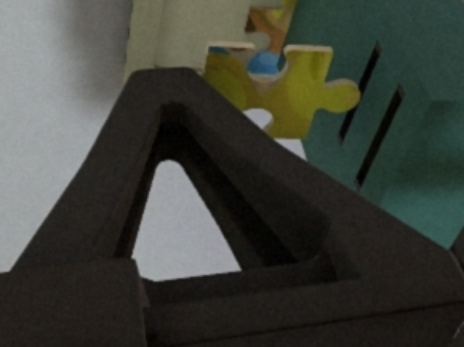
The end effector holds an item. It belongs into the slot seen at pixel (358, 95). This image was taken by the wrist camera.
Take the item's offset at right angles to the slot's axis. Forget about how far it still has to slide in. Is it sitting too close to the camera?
Yes
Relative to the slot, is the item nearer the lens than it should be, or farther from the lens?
Nearer
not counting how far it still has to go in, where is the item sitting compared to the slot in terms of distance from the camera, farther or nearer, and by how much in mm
nearer, 8.4 mm
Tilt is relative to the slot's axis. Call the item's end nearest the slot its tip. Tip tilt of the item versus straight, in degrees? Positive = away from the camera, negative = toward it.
-3°
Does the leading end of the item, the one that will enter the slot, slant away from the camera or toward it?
toward
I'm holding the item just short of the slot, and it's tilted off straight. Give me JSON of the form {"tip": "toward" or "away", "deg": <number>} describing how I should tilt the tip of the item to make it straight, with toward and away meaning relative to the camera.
{"tip": "away", "deg": 3}
